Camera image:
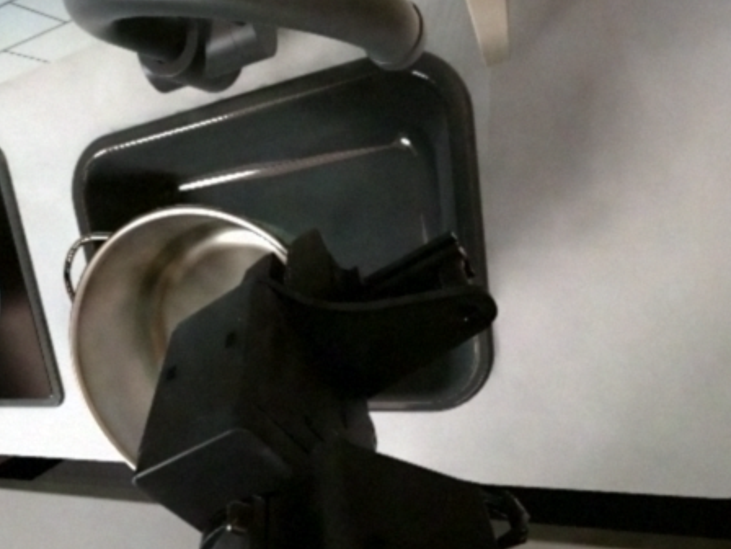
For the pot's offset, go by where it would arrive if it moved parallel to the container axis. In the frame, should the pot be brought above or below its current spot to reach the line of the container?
Above

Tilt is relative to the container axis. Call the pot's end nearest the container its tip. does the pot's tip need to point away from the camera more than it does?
no

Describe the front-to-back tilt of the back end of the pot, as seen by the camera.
Leaning toward the camera

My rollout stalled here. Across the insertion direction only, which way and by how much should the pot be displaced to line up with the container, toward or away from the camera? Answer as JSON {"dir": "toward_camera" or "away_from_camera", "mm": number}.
{"dir": "away_from_camera", "mm": 8.2}

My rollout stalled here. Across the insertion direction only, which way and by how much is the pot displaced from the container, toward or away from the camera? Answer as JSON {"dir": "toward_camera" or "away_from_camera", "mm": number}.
{"dir": "toward_camera", "mm": 8.2}

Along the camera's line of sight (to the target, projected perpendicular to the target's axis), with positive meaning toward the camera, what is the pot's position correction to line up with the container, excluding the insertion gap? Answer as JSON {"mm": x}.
{"mm": -8.2}
